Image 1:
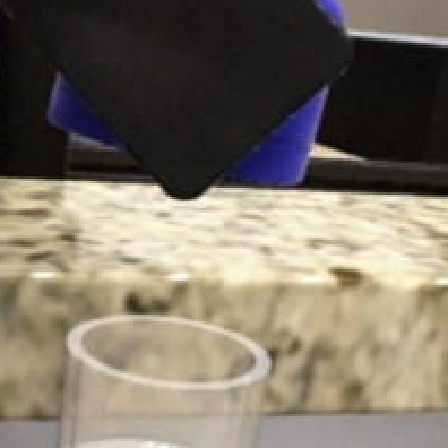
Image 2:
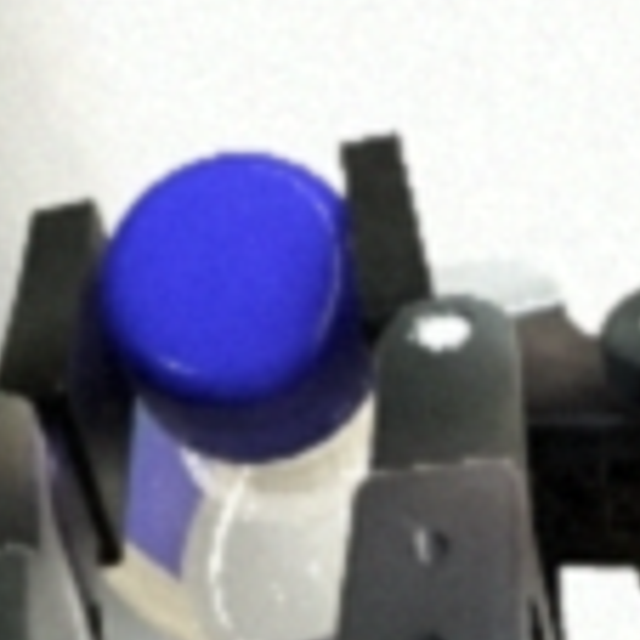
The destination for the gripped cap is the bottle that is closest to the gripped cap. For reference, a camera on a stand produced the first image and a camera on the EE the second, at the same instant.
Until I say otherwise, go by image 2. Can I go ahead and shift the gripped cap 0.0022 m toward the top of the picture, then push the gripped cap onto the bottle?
Not yet. Tilt the gripped cap's top 4° right and 7° toward the bottom of the picture, pivoting on its lower end. Then make that move, and push it straight on.
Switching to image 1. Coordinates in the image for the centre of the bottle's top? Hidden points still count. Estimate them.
(168, 348)
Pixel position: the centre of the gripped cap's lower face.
(173, 149)
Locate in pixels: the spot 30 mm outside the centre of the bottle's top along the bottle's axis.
(199, 100)
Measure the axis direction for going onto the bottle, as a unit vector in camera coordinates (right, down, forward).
[-0.09, 0.94, 0.34]
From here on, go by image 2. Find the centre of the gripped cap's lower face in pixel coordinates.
(259, 334)
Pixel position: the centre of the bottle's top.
(275, 366)
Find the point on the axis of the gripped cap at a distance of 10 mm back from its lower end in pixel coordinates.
(244, 299)
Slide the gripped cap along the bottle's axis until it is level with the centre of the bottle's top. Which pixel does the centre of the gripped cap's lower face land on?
(278, 383)
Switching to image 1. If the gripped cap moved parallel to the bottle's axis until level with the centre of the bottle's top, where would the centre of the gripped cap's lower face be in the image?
(149, 346)
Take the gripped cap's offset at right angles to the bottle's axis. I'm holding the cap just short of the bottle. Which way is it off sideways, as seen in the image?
Left.
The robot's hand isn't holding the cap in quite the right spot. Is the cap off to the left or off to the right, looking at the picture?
It's off to the left.
